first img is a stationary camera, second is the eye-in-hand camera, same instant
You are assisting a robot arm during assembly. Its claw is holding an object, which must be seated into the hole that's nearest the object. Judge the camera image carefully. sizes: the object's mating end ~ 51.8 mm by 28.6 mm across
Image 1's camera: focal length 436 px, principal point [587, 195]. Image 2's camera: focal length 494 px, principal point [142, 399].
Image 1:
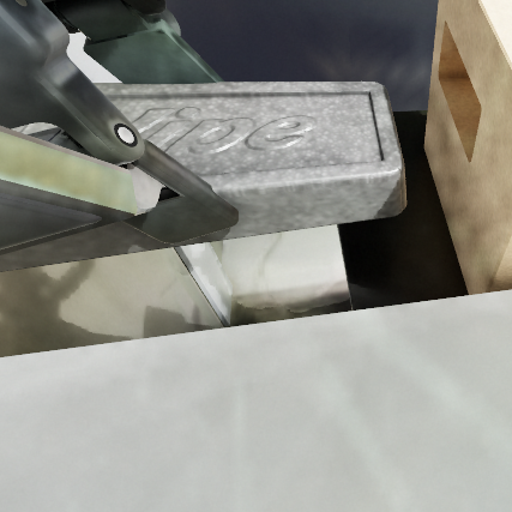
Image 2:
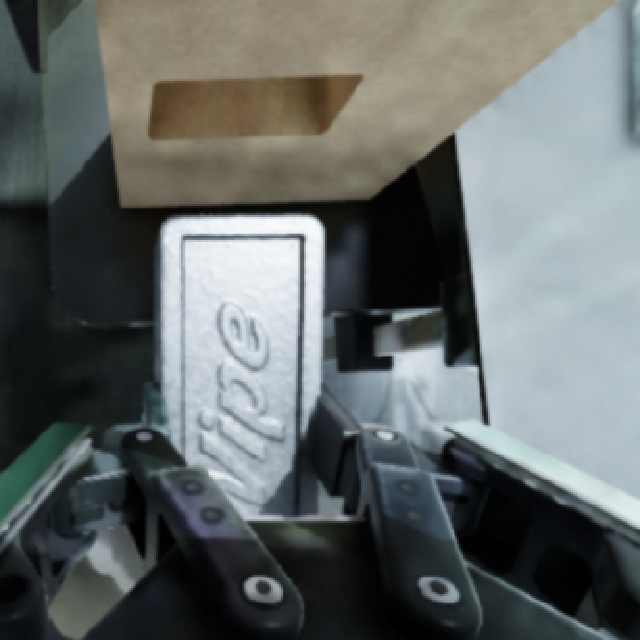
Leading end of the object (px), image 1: [398, 147]
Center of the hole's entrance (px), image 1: [457, 90]
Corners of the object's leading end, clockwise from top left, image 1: [389, 83], [409, 167], [408, 211], [390, 131]
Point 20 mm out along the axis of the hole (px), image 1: [402, 91]
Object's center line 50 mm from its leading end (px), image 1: [248, 157]
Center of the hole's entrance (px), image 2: [246, 111]
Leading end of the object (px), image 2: [233, 222]
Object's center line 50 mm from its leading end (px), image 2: [232, 375]
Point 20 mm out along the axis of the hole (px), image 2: [248, 187]
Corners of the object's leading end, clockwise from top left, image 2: [165, 210], [318, 209], [290, 233], [162, 234]
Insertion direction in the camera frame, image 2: [-0.03, -1.00, -0.04]
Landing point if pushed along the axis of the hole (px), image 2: [231, 158]
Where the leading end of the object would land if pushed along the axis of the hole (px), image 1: [449, 143]

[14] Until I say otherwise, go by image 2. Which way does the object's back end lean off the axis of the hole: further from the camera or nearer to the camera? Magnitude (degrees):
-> Further, 1 degree

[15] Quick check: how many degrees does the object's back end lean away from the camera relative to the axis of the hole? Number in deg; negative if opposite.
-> 1

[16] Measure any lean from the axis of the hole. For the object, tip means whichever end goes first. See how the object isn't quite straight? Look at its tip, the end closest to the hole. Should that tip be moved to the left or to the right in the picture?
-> Left

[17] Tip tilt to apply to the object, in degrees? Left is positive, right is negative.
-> +2°

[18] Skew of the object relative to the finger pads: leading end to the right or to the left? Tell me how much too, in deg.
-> 0 degrees

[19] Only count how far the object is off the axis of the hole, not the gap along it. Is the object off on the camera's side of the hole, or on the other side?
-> the other side

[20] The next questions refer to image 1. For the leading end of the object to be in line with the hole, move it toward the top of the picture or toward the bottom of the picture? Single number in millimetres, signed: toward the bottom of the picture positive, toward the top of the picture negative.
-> -21.2
